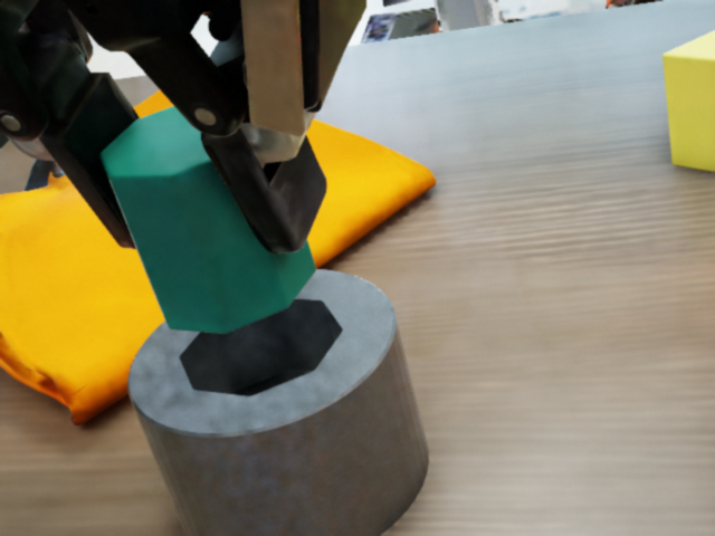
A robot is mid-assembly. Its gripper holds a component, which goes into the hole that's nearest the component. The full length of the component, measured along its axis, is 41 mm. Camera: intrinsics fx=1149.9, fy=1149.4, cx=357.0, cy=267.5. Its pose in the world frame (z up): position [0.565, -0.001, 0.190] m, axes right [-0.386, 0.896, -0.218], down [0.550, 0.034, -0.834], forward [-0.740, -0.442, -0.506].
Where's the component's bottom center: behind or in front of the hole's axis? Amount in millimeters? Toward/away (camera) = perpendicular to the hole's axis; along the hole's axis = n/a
6 mm behind
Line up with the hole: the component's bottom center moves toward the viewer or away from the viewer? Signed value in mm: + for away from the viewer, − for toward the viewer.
-6
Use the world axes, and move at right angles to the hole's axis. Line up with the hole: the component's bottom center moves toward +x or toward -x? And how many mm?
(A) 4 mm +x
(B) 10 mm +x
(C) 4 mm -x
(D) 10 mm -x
A
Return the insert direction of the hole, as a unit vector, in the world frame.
[0.00, 0.00, -1.00]
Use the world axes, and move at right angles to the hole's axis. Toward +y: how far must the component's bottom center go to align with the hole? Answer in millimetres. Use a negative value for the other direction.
4
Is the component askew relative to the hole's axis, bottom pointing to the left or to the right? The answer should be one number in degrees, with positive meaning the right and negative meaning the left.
1.0
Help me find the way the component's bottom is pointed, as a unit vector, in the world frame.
[-0.02, 0.01, -1.00]
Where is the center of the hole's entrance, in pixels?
(260, 343)
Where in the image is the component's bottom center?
(236, 286)
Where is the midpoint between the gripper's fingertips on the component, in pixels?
(225, 221)
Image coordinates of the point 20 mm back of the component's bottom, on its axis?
(211, 214)
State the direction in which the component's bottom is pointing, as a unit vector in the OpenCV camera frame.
[0.23, 0.82, 0.52]
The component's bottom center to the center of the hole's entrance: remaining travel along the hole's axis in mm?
14 mm
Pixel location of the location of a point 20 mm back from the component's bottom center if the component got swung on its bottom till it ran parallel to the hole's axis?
(212, 213)
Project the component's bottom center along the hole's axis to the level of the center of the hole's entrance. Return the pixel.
(251, 333)
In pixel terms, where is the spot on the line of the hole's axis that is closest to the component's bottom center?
(244, 296)
